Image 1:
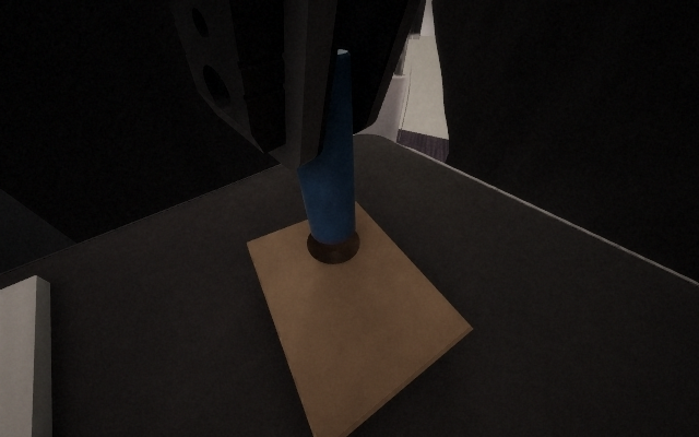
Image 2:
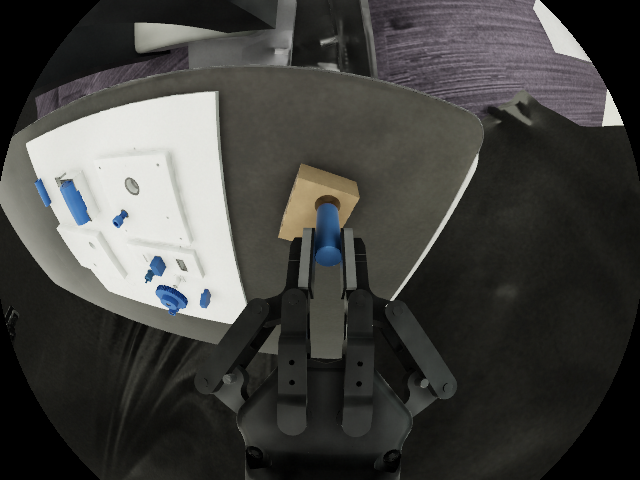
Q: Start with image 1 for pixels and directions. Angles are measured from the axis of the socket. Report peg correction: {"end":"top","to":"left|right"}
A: {"end":"top","to":"right"}
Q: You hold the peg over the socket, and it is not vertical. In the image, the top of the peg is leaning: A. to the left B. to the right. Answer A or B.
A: A
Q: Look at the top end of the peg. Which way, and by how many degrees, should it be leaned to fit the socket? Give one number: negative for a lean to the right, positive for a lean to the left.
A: -4°
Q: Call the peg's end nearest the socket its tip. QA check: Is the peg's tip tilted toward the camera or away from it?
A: The tip is tilted 4° toward the camera.
